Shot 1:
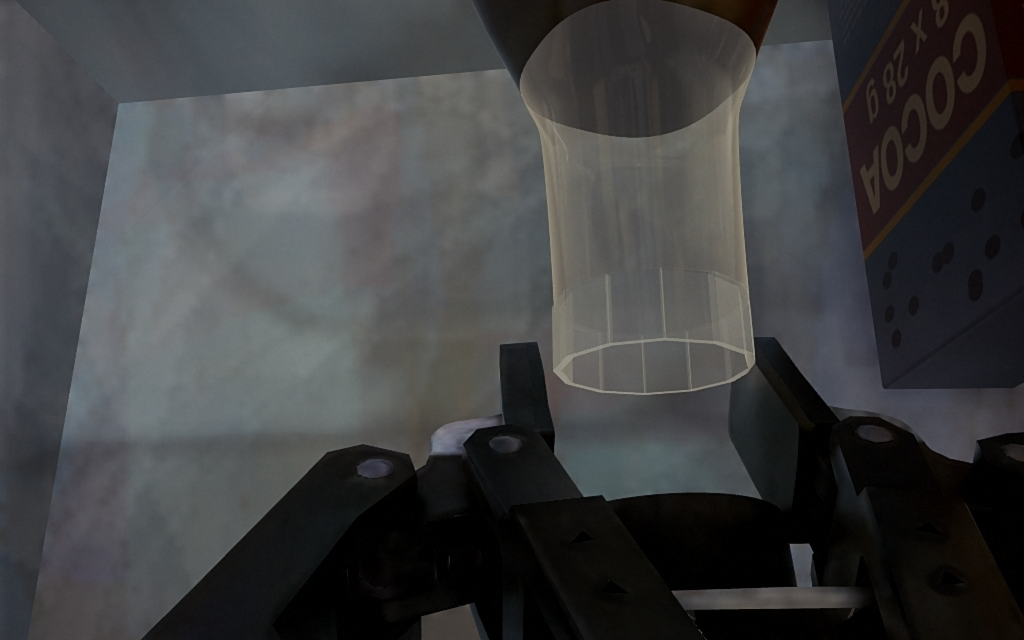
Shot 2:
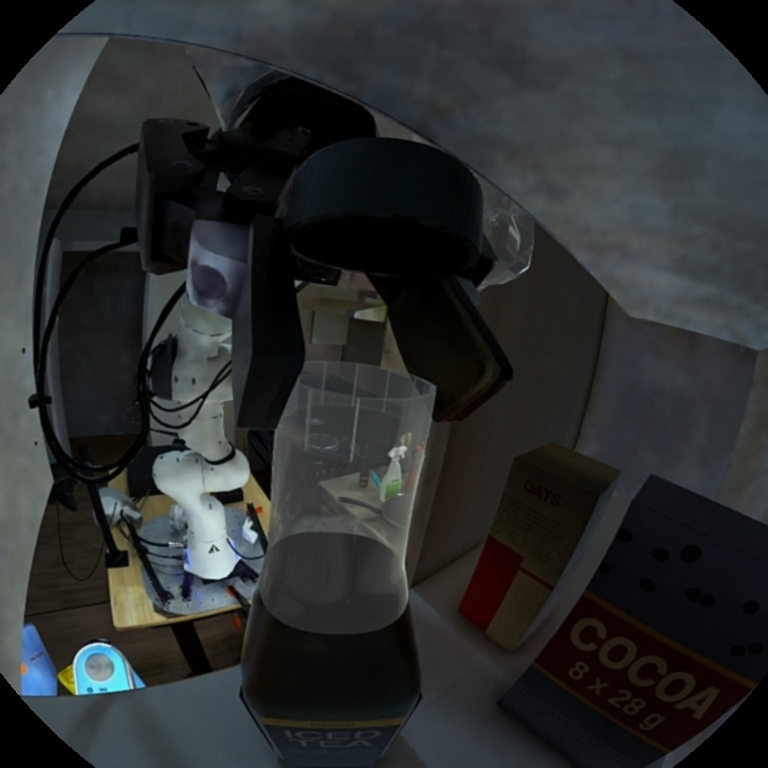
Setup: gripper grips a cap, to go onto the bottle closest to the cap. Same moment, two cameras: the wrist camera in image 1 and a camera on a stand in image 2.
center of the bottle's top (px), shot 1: (653, 369)
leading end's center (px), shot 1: (659, 527)
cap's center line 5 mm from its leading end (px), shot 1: (662, 557)
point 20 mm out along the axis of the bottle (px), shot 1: (660, 483)
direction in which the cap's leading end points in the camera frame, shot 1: [-0.04, -0.89, 0.46]
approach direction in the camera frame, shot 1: [0.00, -0.94, 0.33]
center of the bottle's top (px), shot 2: (357, 376)
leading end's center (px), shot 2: (380, 252)
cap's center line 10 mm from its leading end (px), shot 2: (384, 210)
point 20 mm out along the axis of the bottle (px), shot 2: (370, 285)
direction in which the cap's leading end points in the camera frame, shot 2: [-0.10, 0.99, 0.09]
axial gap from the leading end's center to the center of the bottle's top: 26.9 mm
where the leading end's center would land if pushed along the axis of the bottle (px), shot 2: (362, 378)
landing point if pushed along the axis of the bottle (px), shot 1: (651, 373)
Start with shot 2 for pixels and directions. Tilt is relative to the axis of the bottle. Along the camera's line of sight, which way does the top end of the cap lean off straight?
Away from the camera
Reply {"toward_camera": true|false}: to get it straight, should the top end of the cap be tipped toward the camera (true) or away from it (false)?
{"toward_camera": true}
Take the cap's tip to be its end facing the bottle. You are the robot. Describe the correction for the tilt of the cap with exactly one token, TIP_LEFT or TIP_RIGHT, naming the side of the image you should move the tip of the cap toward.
TIP_LEFT
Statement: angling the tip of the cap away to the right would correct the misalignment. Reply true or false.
false
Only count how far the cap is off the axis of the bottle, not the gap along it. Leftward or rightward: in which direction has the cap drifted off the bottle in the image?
Rightward
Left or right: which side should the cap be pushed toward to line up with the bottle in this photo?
left
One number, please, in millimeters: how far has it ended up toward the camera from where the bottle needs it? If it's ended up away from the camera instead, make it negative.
+2.1 mm
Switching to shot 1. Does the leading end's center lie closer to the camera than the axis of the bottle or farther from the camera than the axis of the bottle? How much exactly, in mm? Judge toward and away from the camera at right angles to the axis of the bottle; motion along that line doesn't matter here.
2.3 mm farther
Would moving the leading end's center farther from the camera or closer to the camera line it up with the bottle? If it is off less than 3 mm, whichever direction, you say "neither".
neither
